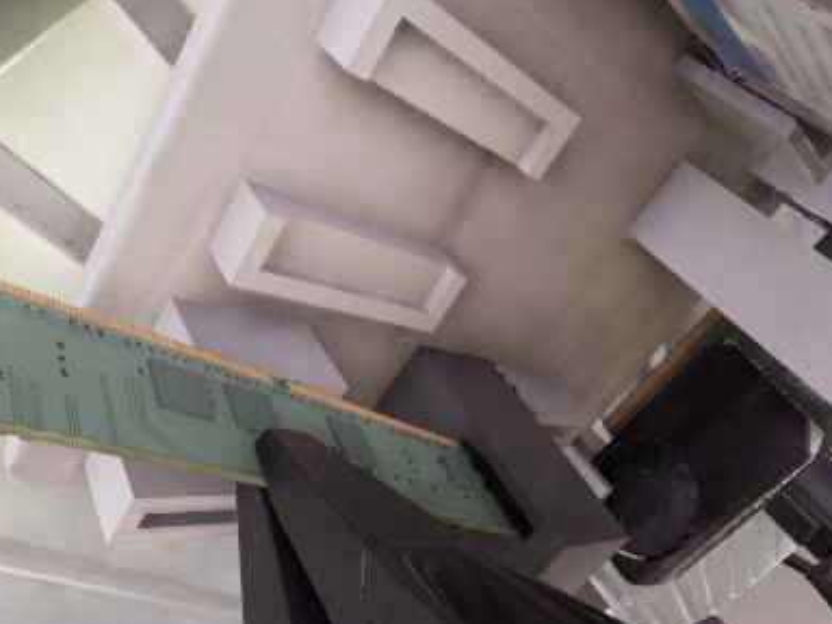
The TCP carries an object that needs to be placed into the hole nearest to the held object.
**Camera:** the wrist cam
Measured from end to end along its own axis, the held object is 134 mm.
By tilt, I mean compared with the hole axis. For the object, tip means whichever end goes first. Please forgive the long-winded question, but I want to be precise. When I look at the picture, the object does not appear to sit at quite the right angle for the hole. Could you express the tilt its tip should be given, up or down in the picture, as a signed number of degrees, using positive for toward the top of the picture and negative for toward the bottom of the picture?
+10.3°
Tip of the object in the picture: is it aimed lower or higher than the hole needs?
lower
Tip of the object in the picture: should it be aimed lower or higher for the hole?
higher
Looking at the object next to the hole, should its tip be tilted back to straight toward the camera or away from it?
Its tip should be tilted back toward the camera.
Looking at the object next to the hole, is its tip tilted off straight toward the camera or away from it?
Its tip is tilted off away from the camera.
